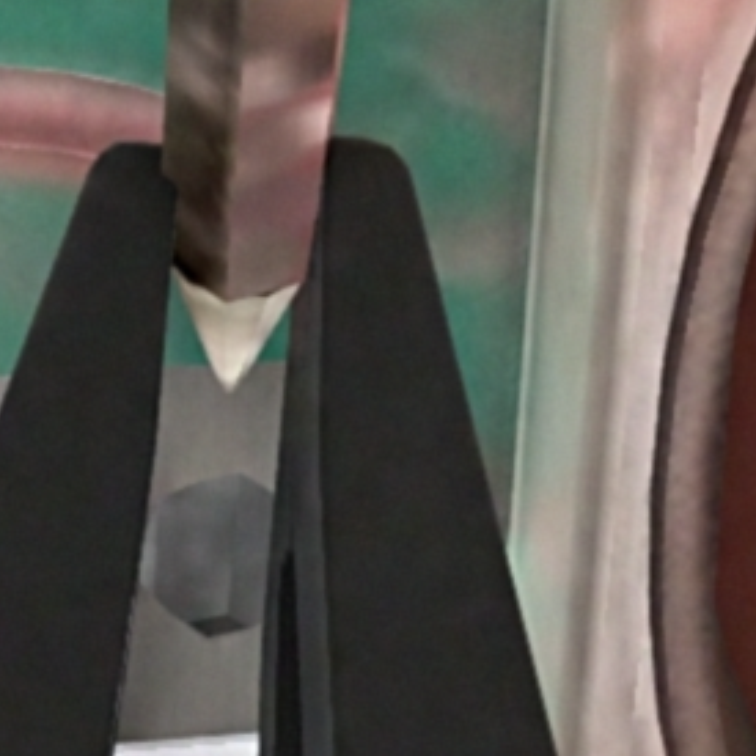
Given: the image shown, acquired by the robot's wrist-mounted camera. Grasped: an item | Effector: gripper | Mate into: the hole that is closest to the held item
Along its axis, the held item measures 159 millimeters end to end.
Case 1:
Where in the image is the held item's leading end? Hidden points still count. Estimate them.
(229,385)

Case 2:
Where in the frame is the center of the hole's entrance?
(224,553)

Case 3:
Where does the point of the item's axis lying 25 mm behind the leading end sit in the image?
(257,33)

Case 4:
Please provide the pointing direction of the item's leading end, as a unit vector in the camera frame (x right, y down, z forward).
[-0.11, 0.65, 0.75]

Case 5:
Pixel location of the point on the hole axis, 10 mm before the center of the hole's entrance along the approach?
(232,472)

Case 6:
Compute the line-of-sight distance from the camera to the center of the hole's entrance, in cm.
13.1 cm

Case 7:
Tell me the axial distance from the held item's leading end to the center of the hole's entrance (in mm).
14 mm

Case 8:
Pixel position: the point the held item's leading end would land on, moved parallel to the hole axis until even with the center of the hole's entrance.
(218,507)

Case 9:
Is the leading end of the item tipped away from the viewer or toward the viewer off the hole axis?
toward

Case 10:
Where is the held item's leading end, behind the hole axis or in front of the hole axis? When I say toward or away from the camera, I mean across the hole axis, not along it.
behind

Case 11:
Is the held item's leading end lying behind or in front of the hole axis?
behind
